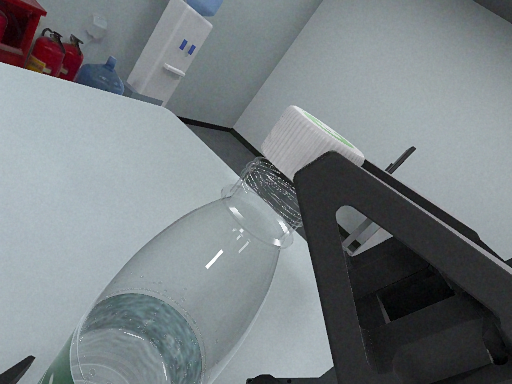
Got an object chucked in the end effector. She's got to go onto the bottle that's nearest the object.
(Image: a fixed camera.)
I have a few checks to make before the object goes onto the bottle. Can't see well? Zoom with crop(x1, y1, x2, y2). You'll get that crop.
crop(220, 110, 340, 230)
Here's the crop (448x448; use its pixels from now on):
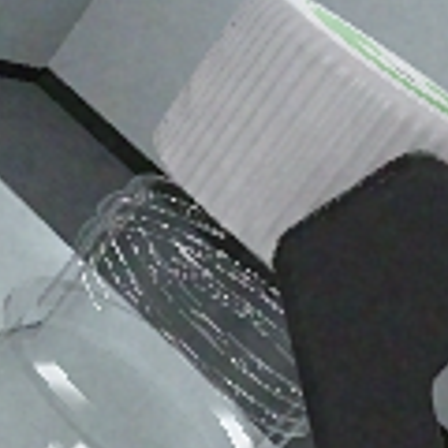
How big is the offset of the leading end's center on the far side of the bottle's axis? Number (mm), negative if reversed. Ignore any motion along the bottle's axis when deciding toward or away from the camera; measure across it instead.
2
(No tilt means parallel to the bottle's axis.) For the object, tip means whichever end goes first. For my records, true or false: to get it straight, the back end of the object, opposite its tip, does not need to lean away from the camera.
False
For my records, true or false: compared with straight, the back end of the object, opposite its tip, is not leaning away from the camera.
True
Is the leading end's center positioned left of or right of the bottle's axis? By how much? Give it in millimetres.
Right, 1 mm
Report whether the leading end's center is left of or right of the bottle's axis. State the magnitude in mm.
Right, 1 mm
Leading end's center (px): [292, 225]
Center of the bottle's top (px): [249, 264]
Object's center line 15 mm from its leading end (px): [391, 93]
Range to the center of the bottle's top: 10.6 cm
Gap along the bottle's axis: 5 mm
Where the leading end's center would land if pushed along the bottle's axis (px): [258, 266]
